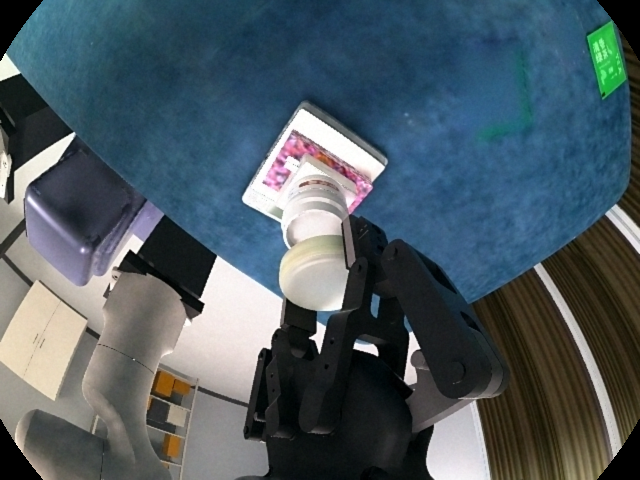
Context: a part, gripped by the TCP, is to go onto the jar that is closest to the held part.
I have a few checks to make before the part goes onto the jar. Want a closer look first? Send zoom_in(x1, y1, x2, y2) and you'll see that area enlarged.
zoom_in(270, 190, 410, 330)
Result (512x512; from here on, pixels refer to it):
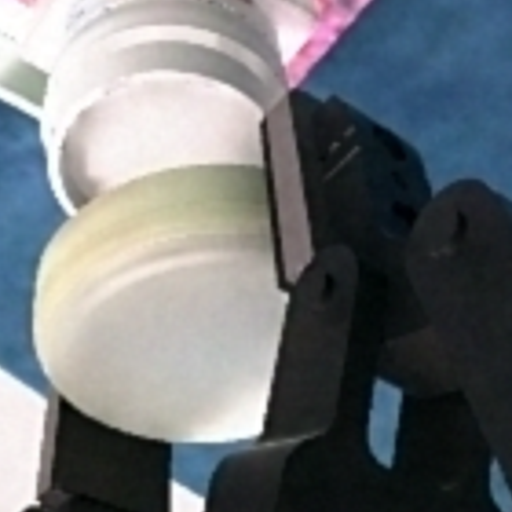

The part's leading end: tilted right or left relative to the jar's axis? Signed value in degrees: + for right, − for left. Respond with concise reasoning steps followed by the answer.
Leading end at (208, 290)
10 mm back along its center line: (213, 339)
If it were straight, that would be at (209, 337)
The difference has a component of 3.9 px right
At about 6.51 px/mm, that's 3.9 / 6.51 = 0.6 mm
Its tail end leans asin(0.6 / 10) = 3° that way, so its leading end points left
Answer: -3

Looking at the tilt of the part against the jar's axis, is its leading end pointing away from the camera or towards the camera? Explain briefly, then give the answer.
Leading end at (208, 290)
10 mm back along its center line: (213, 339)
If it were straight, that would be at (209, 337)
The difference has a component of 1.7 px away from the camera
At about 4.18 px/mm, that's 1.7 / 4.18 = 0.4 mm
Its tail end leans asin(0.4 / 10) = 2° that way, so its leading end points towards the camera
Answer: Towards

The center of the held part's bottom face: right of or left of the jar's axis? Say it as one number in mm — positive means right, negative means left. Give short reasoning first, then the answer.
Leading end at (208, 290), jar at (166, 171)
Gap along the axis ≈ 29.6 mm
Pushed straight on, it lands at (205, 173)
Its miss has a component of 38.5 px right
Scale that way ≈ 5.42 px/mm
Offset = 38.5 / 5.42 = 7.1 mm
Answer: 7.1
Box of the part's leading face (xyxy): [36, 162, 376, 387]
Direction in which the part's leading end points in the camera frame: [-0.06, -0.68, 0.74]
